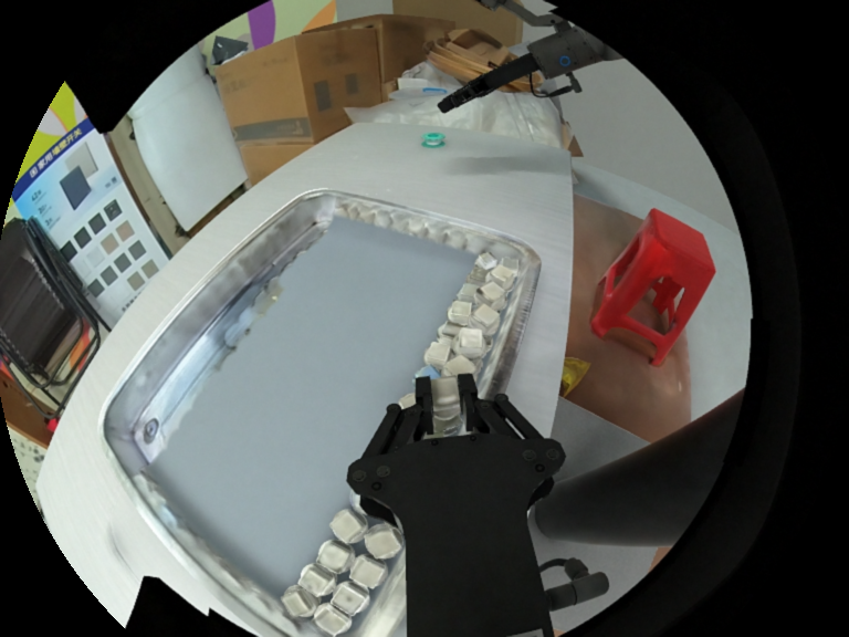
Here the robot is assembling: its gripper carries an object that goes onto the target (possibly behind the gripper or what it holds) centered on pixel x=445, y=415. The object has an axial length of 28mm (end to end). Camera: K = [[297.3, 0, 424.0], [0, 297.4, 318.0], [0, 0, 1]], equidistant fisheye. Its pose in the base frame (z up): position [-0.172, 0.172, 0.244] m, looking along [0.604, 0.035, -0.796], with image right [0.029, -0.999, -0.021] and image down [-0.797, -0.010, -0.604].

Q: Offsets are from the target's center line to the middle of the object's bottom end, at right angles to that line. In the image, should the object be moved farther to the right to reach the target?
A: Yes
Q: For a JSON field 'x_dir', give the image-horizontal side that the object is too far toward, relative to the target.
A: left
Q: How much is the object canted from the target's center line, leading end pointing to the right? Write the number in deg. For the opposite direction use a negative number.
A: 1
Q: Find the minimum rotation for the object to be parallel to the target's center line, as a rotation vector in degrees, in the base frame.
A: [1, -1, 0]
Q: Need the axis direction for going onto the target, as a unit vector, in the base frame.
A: [0.00, 0.00, -1.00]
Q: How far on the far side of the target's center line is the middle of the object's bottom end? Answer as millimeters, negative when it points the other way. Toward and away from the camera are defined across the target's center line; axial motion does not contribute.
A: -2.4
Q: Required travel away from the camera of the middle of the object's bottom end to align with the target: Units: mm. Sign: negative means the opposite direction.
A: 2.4
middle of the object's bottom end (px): (444,407)
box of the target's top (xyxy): [427, 399, 463, 432]
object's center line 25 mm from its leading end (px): (444,392)
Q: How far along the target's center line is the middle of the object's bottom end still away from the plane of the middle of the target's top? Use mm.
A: Unclear from this far: roughly 21 to 45 mm. A closer look would settle it.
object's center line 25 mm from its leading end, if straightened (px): (445,393)
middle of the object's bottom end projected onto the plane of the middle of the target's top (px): (442,418)
